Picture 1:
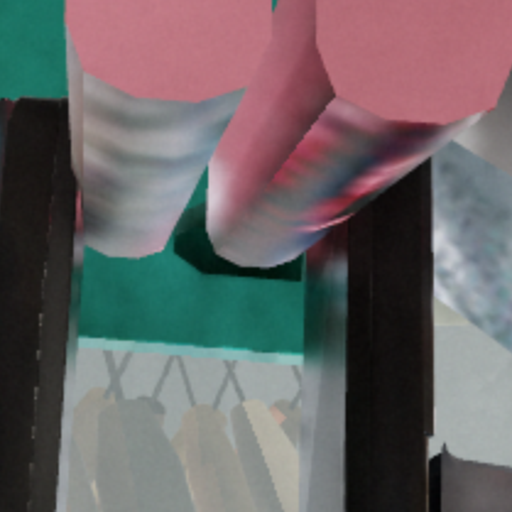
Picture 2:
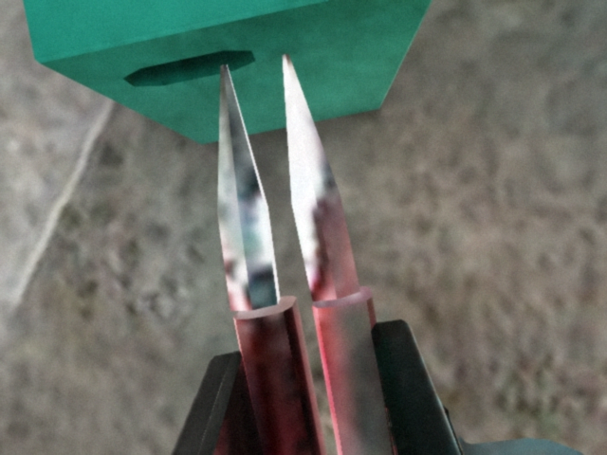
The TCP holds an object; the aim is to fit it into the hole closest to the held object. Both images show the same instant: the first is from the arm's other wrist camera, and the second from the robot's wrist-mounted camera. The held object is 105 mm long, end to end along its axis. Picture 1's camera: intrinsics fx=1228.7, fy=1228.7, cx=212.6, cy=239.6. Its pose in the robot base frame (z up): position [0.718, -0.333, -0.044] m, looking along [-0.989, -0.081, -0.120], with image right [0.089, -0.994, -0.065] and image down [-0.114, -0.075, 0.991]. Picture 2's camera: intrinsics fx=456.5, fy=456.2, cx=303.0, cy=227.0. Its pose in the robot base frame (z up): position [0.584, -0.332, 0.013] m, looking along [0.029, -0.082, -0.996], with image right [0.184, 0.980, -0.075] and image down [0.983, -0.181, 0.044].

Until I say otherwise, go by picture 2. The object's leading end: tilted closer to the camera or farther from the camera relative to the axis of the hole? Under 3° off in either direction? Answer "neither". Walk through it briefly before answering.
If it were straight, the object would be seen about 71° from end-on
It's seen about 72° from end-on
Its rear end leans 72 - 71 = 1° farther from the camera, so its leading end points closer to the camera
Final answer: neither
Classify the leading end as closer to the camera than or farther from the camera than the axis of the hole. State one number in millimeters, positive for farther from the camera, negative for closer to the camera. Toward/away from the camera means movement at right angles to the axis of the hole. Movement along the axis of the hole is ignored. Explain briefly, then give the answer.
Leading end at (254, 59), hole at (190, 69)
Gap along the axis ≈ 0.7 mm
Pushed straight in, it lands at (253, 55)
Its miss has a component of 5.0 px closer to the camera
Scale that way ≈ 2.12 px/mm
Offset = 5.0 / 2.12 = 2.4 mm
Final answer: -2.4
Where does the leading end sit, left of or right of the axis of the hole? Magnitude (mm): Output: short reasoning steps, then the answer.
Leading end at (254, 59), hole at (190, 69)
Gap along the axis ≈ 0.7 mm
Pushed straight in, it lands at (253, 55)
Its miss has a component of 64.4 px right
Scale that way ≈ 5.99 px/mm
Offset = 64.4 / 5.99 = 10.8 mm
Final answer: 10.8 mm right
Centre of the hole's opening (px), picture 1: (257, 240)
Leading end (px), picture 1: (175, 235)
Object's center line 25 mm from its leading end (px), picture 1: (190, 206)
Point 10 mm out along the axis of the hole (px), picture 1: (267, 231)
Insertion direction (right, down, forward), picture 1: [-0.09, 0.11, 0.99]
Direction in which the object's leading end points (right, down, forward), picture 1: [-0.10, 0.13, 0.99]
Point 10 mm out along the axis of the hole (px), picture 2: (201, 127)
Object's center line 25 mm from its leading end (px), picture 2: (281, 206)
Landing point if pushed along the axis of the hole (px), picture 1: (175, 235)
